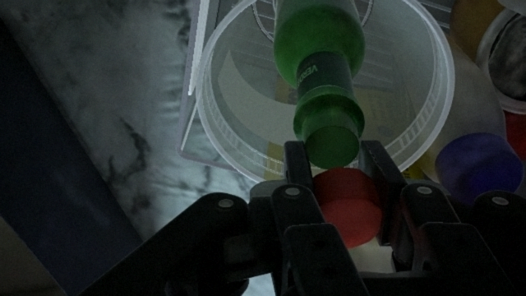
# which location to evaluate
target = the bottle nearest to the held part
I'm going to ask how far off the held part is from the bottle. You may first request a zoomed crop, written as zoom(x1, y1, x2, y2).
zoom(280, 100, 420, 240)
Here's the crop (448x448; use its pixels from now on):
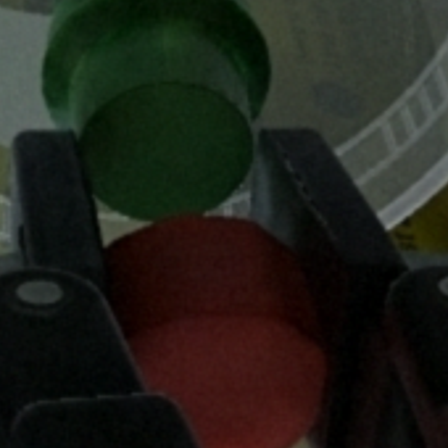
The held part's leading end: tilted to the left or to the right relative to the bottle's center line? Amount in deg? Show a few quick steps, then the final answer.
Leading end at [188, 299]
10 mm back along its center line: [204, 366]
If it were straight, that would be at [196, 368]
The difference has a component of 8.2 px to the right
At about 10.24 px/mm, that's 8.2 / 10.24 = 0.8 mm
Its back end leans asin(0.8 / 10) = 5° that way, so its leading end points to the left
=> 5° left
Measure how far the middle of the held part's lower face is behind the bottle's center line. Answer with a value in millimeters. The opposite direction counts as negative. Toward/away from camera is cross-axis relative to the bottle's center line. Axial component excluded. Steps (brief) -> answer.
Leading end at [188, 299], bottle at [164, 155]
Gap along the axis ≈ 21.0 mm
Pushed straight on, it lands at [173, 175]
Its miss has a component of 20.5 px away from the viewer
Scale that way ≈ 6.85 px/mm
Offset = 20.5 / 6.85 = 3.0 mm
=> 3.0
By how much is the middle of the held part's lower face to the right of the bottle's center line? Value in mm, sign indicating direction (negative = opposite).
0.8
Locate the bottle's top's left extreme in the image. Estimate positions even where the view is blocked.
[75, 165]
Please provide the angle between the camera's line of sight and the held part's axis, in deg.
43
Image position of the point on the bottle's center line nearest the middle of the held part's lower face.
[178, 278]
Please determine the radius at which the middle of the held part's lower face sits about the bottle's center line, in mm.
3.1
